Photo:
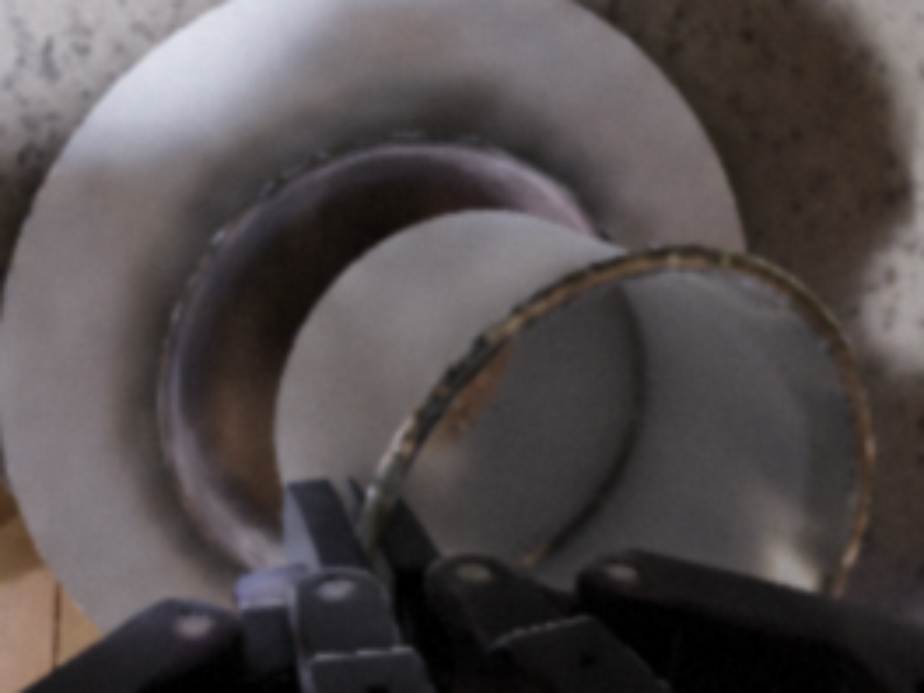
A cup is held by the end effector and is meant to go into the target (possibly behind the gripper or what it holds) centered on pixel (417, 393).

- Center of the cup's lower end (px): (469, 411)
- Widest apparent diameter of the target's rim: 491 px
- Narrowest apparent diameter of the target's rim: 440 px
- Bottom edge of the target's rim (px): (397, 613)
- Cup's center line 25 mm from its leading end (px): (514, 448)
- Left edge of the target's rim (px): (167, 401)
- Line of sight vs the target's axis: 25°
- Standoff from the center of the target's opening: 32.0 mm
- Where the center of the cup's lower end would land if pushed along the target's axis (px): (425, 372)
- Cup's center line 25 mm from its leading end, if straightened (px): (512, 448)
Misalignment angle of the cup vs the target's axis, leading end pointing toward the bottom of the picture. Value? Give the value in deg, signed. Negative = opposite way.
0
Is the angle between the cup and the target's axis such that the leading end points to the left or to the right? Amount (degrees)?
1° left
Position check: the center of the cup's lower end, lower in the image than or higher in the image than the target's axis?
Higher
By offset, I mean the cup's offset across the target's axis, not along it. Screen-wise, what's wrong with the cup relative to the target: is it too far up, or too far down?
It's too far up on the screen.
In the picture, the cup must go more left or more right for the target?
More left
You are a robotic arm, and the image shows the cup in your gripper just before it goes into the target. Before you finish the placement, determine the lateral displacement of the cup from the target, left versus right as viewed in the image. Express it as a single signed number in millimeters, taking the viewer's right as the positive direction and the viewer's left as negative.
+1.9 mm
